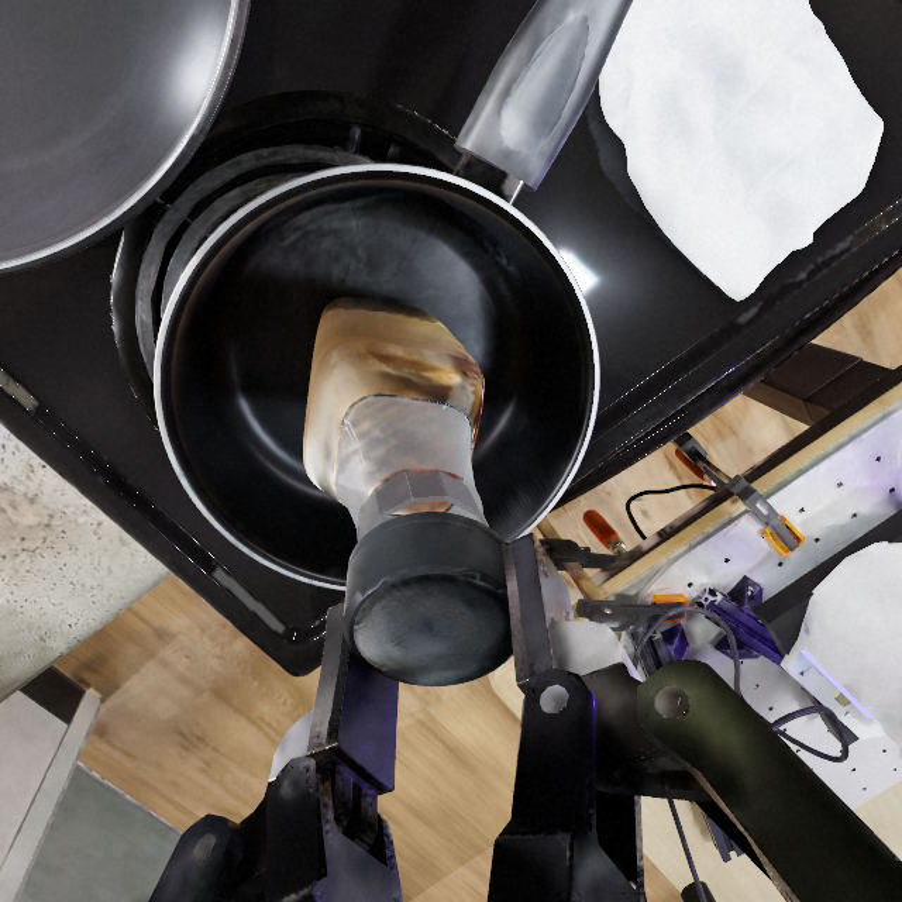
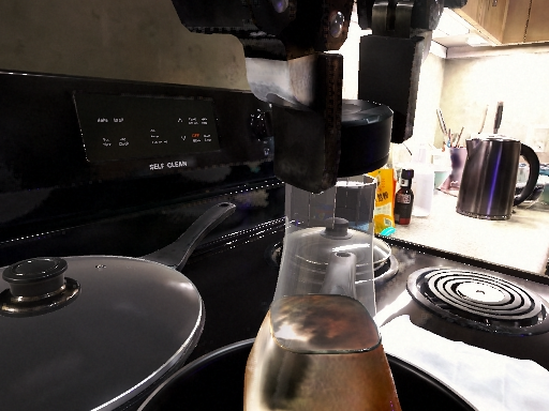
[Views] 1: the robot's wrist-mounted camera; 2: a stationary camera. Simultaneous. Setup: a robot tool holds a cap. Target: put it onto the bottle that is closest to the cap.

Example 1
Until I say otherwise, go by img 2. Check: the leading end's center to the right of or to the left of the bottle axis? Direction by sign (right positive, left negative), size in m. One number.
0.000
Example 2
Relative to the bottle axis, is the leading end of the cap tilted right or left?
Right
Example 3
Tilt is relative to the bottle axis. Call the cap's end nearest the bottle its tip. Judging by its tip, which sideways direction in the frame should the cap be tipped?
Left
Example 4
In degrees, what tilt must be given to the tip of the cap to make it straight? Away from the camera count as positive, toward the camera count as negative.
-13°
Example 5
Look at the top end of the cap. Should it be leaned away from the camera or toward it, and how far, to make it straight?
Away from the camera, 13 degrees
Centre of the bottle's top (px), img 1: (428, 558)
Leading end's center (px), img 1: (432, 571)
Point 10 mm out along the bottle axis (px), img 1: (434, 579)
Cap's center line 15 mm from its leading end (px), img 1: (433, 619)
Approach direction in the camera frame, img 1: [-0.17, -0.37, 0.91]
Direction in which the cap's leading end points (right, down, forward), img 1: [-0.04, -0.55, 0.84]
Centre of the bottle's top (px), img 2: (331, 177)
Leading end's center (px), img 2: (333, 160)
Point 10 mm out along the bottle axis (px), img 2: (333, 150)
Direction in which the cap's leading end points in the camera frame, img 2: [0.05, 0.88, 0.46]
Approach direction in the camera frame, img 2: [-0.02, 0.97, 0.25]
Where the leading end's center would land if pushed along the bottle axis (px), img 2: (332, 177)
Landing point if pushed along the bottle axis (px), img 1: (428, 558)
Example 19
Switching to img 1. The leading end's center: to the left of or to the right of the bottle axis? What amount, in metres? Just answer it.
0.000 m
